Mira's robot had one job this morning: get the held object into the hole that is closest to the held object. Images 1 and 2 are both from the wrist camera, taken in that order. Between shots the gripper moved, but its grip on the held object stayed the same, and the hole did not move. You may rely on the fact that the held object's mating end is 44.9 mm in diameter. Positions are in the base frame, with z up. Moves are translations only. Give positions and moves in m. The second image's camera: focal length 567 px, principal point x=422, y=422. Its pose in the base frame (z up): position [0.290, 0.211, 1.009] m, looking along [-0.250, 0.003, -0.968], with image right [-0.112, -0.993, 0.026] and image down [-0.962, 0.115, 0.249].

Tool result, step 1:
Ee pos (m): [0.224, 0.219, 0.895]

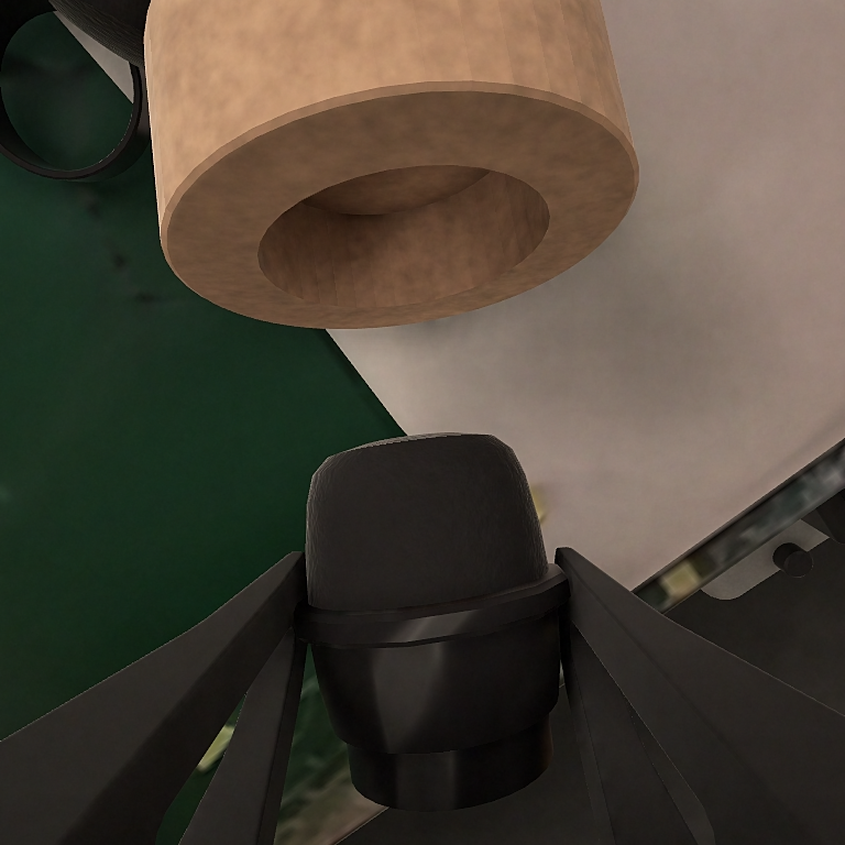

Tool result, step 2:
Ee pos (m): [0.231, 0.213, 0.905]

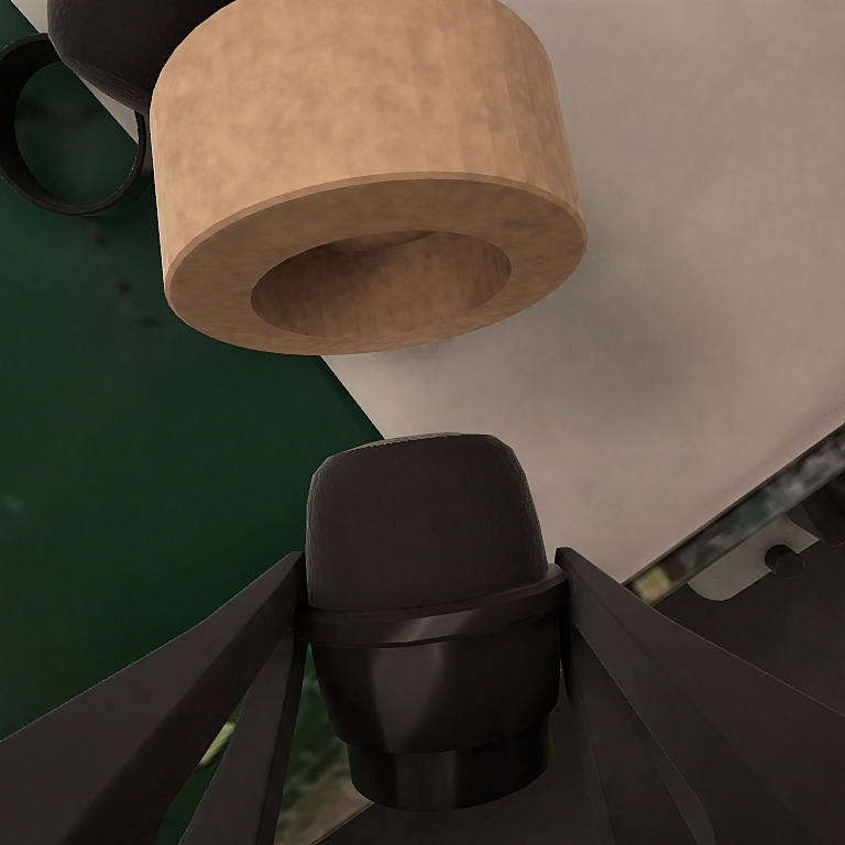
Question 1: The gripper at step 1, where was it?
[0.224, 0.219, 0.895]
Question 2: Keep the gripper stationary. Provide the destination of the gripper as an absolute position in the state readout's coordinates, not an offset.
[0.231, 0.213, 0.905]
